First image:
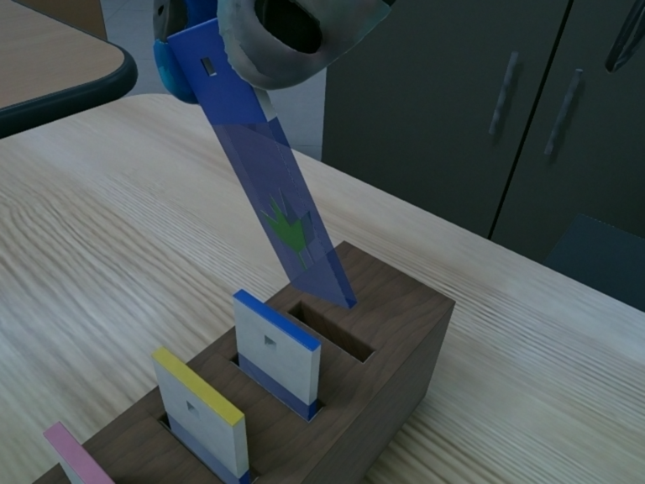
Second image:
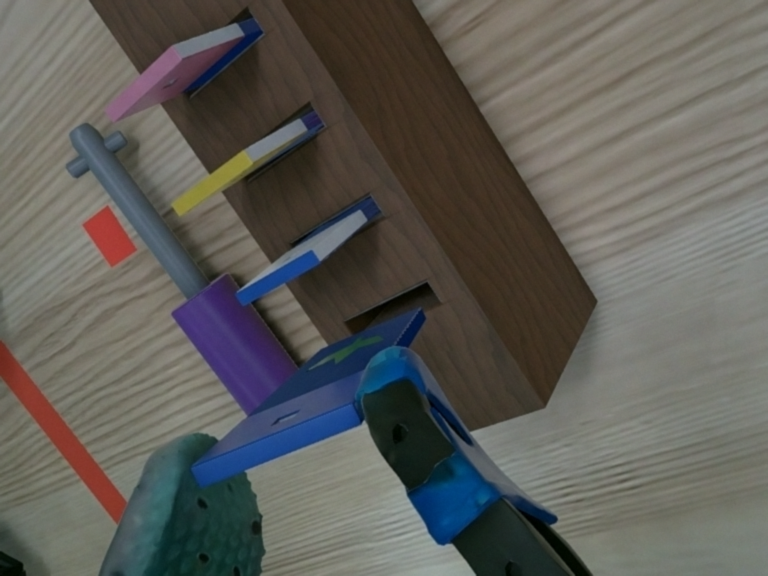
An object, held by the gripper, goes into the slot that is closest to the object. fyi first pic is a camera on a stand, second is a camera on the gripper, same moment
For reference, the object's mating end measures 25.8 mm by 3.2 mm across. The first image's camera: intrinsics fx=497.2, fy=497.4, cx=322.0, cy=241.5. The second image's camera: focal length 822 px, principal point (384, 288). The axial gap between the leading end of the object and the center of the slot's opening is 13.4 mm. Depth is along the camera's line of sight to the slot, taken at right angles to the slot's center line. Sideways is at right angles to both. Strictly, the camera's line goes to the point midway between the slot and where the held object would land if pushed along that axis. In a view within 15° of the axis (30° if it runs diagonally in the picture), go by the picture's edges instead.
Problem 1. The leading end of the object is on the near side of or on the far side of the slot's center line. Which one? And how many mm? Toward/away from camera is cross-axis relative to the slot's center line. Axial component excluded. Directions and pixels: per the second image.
3 mm to the near side

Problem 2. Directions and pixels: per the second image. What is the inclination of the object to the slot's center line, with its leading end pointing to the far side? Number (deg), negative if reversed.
26

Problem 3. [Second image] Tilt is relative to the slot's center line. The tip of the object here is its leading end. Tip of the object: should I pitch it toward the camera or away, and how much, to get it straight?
Toward, 26°

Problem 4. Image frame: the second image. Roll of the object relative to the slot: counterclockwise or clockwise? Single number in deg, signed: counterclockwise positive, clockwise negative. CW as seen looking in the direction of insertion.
-6

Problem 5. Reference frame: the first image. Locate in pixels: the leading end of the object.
(323, 294)

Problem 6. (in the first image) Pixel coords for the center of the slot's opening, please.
(330, 330)

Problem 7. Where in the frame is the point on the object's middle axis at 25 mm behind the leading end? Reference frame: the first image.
(289, 222)

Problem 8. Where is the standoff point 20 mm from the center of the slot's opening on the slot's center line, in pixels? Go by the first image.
(335, 282)

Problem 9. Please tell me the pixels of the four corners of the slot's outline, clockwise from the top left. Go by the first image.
(287, 312), (301, 300), (376, 349), (363, 363)

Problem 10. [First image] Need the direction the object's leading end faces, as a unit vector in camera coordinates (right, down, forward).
[0.36, 0.81, 0.47]

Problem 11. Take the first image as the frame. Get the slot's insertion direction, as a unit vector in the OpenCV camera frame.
[-0.05, 0.77, 0.64]

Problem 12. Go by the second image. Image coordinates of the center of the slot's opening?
(388, 313)

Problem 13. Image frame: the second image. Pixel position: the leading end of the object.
(372, 334)

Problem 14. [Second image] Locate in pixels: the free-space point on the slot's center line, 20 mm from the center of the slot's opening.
(350, 355)

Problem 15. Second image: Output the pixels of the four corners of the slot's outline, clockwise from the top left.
(340, 321), (425, 281), (440, 303), (355, 342)

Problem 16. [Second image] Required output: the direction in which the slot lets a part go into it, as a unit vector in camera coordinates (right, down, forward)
[0.43, -0.45, 0.78]

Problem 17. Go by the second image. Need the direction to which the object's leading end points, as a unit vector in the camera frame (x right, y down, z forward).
[0.17, -0.15, 0.97]

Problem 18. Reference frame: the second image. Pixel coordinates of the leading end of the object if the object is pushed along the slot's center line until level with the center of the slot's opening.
(397, 306)

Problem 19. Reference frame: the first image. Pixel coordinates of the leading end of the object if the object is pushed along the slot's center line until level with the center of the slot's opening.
(321, 325)
